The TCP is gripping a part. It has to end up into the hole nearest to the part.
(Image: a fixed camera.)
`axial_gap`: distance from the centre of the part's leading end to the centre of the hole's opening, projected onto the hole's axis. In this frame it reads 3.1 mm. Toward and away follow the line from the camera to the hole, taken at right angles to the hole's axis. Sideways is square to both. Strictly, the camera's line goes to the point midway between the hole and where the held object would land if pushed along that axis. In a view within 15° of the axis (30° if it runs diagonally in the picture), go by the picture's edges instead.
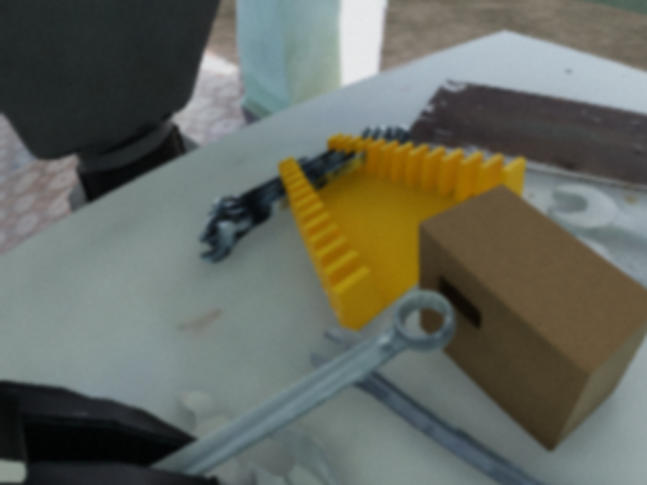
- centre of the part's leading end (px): x=449, y=305
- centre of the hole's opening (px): x=459, y=301
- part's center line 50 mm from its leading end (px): x=302, y=396
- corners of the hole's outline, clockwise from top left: x=439, y=272, x=482, y=313, x=479, y=331, x=438, y=291
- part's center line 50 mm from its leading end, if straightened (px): x=299, y=392
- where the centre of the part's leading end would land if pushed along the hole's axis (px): x=457, y=300
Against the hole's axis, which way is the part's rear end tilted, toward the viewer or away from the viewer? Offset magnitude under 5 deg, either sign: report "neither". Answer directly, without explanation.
away
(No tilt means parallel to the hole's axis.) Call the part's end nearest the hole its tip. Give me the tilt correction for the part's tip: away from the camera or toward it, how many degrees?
Away from the camera, 8°
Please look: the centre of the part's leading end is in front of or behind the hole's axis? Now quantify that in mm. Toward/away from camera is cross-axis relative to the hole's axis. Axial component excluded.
behind, 0.5 mm
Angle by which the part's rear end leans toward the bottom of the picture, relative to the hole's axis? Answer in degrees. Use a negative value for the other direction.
1
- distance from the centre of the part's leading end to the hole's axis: 0.7 mm
